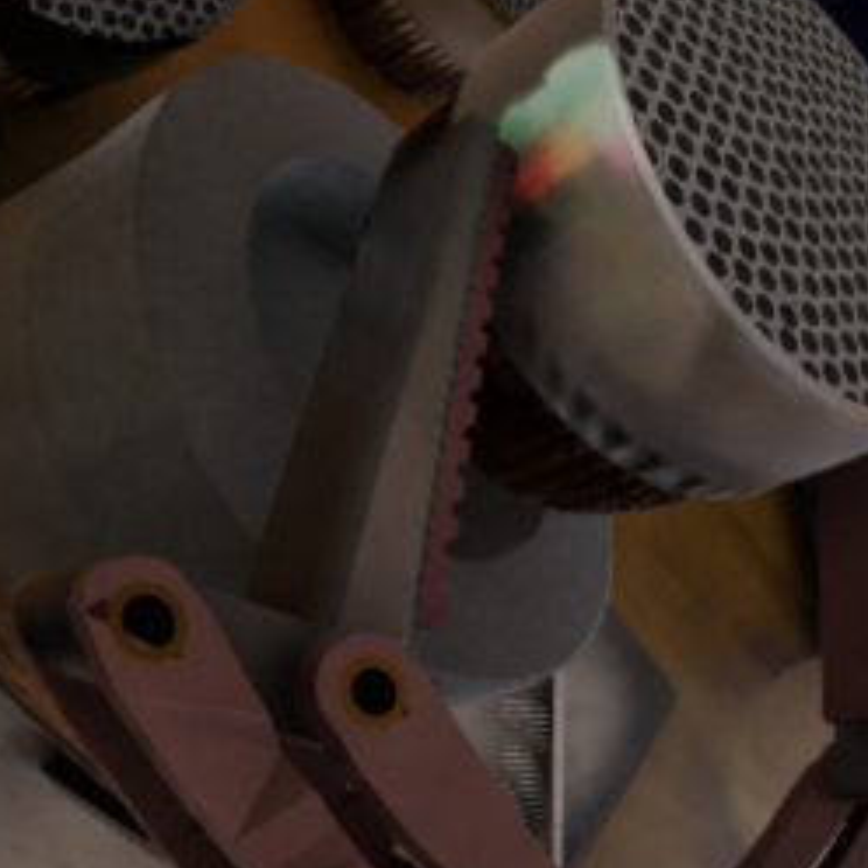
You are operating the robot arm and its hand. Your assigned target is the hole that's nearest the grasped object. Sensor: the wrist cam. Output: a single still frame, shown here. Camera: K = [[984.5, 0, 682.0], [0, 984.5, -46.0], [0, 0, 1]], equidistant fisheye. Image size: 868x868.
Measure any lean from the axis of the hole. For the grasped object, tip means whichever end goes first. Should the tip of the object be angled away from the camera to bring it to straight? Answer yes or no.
no

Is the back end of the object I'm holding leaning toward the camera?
Yes.

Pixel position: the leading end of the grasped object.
[550, 304]

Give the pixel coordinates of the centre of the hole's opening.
[414, 350]

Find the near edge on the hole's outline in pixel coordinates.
[291, 410]

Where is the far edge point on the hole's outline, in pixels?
[497, 308]

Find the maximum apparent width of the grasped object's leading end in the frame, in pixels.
434 px

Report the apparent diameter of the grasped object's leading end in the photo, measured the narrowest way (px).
293 px

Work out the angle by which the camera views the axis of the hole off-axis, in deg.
60.0 degrees

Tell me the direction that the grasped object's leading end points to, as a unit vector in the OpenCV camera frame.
[-0.72, 0.56, 0.41]

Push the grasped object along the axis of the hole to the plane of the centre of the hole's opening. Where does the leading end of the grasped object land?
[424, 372]

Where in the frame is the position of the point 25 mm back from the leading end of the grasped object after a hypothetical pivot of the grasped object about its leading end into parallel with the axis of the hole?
[673, 234]

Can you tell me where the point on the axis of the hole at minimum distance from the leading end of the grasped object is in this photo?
[539, 282]
